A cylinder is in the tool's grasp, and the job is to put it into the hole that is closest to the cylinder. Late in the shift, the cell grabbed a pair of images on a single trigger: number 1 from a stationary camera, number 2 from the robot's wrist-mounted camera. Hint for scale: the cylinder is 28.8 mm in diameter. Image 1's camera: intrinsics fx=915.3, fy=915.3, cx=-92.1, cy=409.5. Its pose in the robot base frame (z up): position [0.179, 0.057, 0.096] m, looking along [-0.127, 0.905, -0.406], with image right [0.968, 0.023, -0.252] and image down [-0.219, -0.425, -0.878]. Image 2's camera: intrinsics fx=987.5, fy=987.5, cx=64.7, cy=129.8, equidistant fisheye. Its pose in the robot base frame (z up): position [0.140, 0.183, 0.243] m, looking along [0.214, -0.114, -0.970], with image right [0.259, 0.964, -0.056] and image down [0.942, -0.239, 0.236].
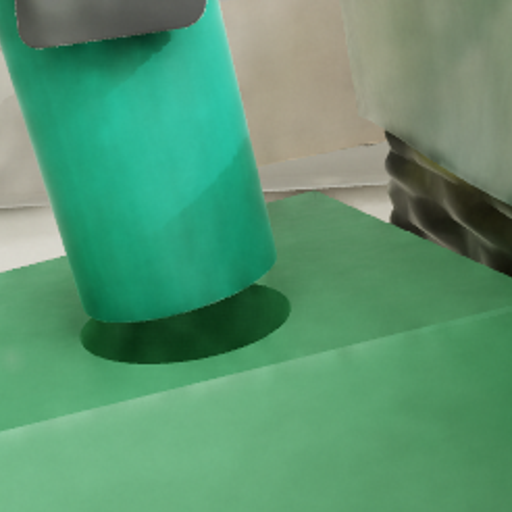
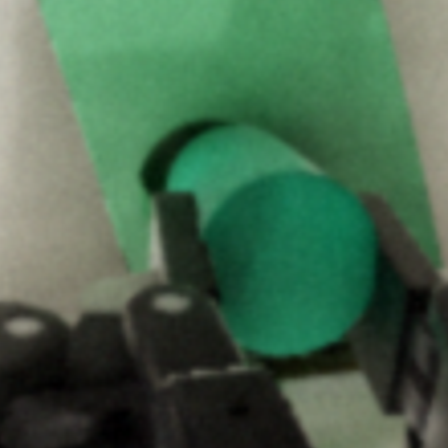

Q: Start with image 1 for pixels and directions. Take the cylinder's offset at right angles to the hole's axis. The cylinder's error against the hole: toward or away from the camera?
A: Away
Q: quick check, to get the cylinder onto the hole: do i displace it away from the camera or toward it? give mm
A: toward the camera, 5.1 mm
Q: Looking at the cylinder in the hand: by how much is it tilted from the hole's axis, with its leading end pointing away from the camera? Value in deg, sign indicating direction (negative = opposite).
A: -2
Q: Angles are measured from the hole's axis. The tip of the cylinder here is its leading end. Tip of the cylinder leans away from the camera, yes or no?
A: No
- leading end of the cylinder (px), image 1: (177, 282)
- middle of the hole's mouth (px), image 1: (181, 319)
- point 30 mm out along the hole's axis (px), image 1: (152, 114)
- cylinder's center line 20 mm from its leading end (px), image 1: (142, 154)
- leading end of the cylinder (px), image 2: (234, 193)
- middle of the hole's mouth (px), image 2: (208, 188)
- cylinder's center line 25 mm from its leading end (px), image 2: (253, 217)
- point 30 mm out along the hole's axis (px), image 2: (221, 236)
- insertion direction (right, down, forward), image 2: [0.06, -0.24, 0.97]
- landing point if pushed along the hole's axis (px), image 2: (232, 187)
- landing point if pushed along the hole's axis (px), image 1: (180, 306)
